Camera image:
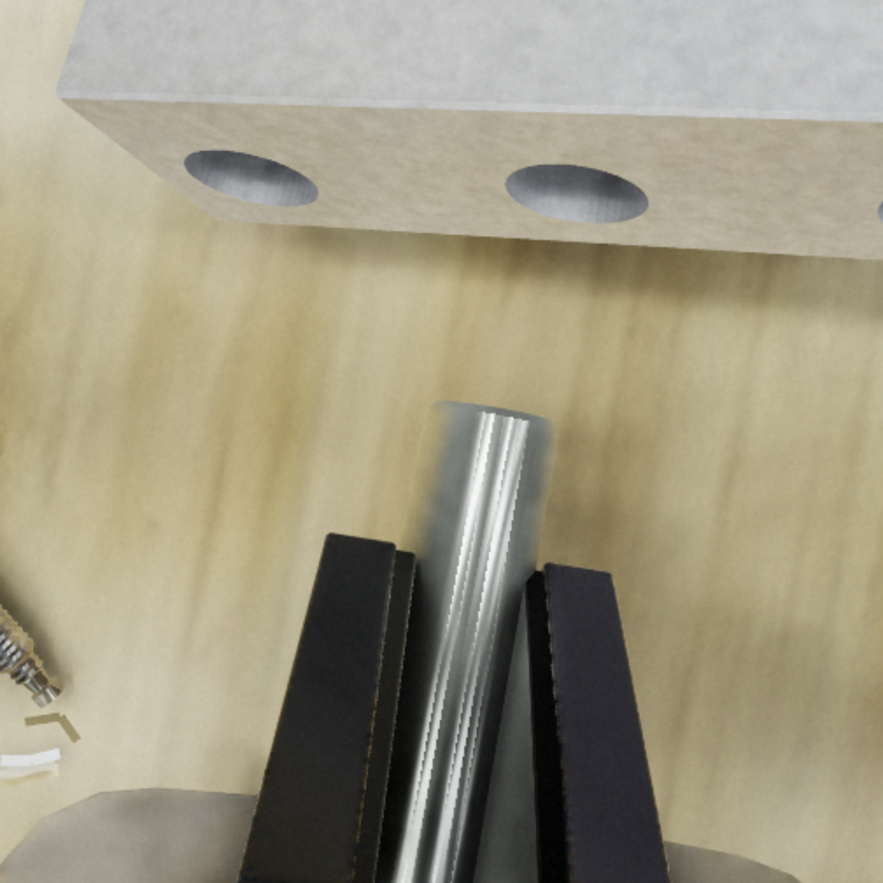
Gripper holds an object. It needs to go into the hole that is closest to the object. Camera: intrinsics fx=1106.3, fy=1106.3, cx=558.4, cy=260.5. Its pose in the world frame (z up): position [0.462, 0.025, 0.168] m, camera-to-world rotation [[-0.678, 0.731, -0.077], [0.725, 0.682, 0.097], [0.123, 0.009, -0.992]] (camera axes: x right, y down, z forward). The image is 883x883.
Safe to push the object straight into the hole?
Not yet. Tilt the object's tail end 6° toward the viewer, pivoting on its leading end. Move the object 4.2 mm to the right and 10.3 mm away from the viewer. Then guide it straight in.

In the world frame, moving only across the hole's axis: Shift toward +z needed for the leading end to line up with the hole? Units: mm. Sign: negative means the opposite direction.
-9.3

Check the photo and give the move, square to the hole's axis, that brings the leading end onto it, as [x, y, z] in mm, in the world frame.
[-0.2, 6.2, -9.3]

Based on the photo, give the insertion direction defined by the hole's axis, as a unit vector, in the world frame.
[-0.81, -0.50, -0.31]

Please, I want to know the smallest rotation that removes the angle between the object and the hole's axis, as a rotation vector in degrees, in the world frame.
[3, -5, 0]

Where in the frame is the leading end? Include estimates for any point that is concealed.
(493, 412)

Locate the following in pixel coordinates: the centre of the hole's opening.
(576, 195)

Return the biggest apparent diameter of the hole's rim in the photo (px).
145

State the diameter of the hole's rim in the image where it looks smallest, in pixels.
56

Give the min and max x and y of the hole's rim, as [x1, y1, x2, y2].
[505, 164, 648, 223]

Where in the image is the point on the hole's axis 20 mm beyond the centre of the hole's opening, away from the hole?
(546, 393)

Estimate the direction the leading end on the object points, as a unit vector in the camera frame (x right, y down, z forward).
[0.16, -0.96, 0.22]

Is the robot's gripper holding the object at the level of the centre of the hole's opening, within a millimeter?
No

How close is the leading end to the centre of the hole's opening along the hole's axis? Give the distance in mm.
24.5 mm

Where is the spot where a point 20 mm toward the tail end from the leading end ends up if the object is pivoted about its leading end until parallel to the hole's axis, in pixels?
(450, 668)

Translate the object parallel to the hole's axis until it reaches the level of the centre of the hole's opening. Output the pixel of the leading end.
(539, 144)
